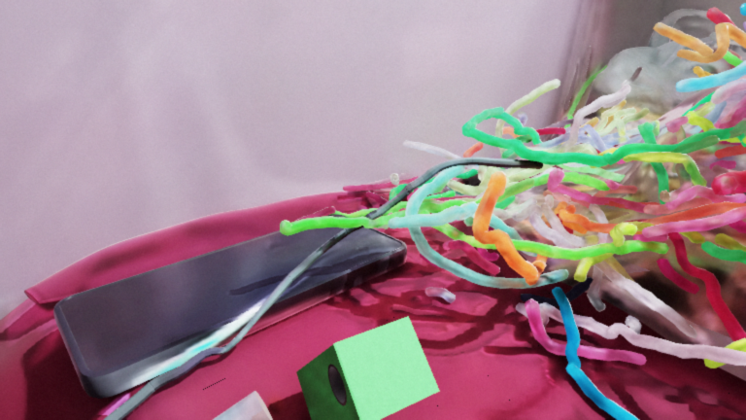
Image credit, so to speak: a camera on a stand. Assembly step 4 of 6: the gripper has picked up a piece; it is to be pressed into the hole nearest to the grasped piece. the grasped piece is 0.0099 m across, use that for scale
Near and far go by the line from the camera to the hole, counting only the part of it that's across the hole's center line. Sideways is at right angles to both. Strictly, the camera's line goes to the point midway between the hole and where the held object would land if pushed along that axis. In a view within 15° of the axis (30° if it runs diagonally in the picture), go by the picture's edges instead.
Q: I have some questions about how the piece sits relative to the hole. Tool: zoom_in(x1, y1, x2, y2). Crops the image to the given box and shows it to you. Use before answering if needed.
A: zoom_in(230, 270, 380, 420)
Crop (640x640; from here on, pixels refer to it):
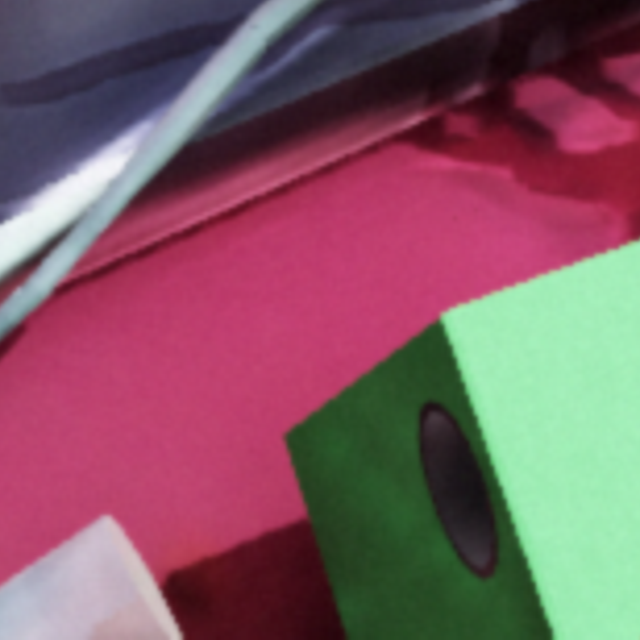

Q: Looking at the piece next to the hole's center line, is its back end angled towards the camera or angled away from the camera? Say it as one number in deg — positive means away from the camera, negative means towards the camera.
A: 16

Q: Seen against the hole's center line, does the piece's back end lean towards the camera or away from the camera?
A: away

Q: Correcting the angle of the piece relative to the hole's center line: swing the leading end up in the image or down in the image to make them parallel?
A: down

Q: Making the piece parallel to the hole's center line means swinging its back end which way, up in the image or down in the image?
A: up

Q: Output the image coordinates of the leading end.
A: (144, 581)

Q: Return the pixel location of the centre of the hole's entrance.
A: (456, 489)

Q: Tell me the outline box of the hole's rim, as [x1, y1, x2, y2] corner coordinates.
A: [423, 411, 492, 567]

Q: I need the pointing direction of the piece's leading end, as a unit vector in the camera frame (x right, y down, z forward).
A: [0.82, -0.50, 0.29]

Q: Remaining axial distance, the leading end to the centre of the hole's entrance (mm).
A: 21 mm

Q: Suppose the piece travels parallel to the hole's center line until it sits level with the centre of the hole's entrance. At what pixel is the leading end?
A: (437, 463)

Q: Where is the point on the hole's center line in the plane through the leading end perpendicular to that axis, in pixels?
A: (159, 611)
